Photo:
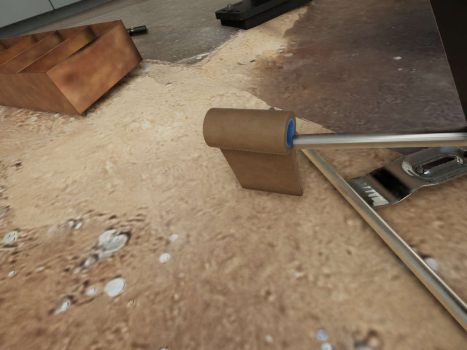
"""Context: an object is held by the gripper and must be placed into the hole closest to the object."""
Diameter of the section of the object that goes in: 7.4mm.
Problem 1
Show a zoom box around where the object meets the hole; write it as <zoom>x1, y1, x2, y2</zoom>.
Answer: <zoom>240, 90, 340, 190</zoom>
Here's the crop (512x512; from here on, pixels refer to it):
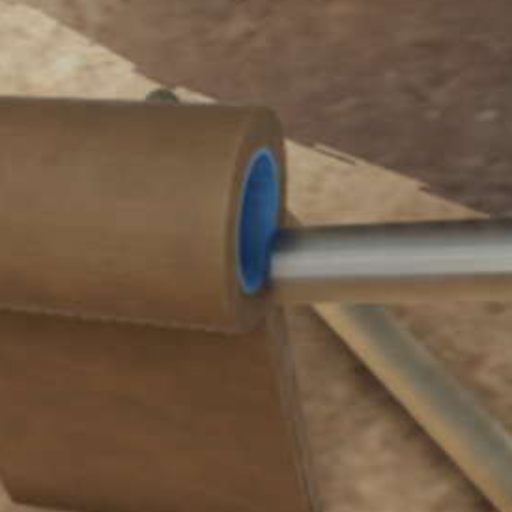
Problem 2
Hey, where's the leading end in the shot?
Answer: (269, 266)
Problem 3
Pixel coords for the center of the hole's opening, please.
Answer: (257, 220)
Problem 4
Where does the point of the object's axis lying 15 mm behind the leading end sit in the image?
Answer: (427, 261)
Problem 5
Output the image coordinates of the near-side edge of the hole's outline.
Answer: (239, 218)
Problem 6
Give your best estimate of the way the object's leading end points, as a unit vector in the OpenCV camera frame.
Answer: [-0.86, -0.03, 0.51]
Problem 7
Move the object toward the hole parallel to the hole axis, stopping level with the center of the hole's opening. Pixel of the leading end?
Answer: (252, 265)
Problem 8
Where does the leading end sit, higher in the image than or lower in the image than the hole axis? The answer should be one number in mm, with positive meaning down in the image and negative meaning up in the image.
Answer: 4
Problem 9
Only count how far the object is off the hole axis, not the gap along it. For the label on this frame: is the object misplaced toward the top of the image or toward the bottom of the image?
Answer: Bottom
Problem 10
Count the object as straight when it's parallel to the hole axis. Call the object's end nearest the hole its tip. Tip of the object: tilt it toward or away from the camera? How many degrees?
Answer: Toward, 4°
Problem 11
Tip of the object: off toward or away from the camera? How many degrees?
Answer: Away, 4°
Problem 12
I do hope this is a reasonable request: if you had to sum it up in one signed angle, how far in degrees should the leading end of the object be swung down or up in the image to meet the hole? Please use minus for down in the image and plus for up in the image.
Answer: +6°
